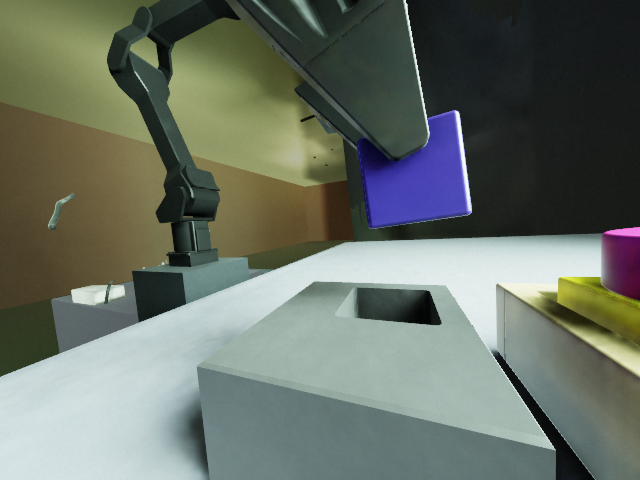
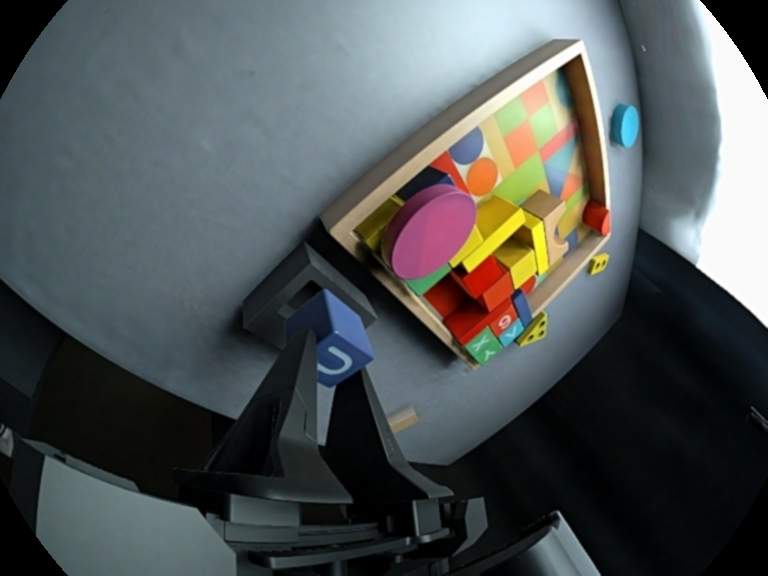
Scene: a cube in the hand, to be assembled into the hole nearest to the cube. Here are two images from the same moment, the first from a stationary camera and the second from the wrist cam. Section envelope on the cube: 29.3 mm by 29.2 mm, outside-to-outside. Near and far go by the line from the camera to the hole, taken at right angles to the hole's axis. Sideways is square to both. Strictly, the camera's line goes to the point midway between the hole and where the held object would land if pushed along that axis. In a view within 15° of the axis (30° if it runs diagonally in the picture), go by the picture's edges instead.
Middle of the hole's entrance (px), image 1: (386, 301)
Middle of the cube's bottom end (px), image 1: (414, 222)
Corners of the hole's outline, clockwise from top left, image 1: (353, 287), (429, 290), (443, 326), (333, 316)
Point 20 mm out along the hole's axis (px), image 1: (384, 244)
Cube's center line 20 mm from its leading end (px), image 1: (406, 167)
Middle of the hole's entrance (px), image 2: (310, 308)
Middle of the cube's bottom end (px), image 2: (322, 319)
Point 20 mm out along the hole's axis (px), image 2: (317, 330)
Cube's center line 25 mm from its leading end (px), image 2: (330, 356)
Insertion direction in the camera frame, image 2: [-0.38, -0.55, 0.74]
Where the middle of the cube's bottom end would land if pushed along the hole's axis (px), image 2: (312, 289)
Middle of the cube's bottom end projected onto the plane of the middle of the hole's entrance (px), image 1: (417, 294)

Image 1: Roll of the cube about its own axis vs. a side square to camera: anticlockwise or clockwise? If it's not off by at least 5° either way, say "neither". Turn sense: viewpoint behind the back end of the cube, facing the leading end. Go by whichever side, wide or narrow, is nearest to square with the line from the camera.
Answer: neither

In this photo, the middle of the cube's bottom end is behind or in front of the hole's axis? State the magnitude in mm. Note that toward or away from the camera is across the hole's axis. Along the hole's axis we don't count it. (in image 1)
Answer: Behind, 8.8 mm

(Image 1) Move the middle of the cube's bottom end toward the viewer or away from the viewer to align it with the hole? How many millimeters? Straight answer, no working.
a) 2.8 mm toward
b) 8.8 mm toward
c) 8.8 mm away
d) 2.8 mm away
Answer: b

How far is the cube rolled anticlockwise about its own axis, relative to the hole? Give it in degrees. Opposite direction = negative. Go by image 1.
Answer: 0

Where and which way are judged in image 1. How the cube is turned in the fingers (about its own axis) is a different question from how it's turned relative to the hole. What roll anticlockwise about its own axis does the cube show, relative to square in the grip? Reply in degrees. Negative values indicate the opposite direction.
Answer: -2

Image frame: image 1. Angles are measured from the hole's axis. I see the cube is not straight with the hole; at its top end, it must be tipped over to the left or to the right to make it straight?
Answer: It must be tipped to the right.

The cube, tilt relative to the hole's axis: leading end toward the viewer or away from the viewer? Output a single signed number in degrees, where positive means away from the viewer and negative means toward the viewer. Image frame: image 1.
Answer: -1
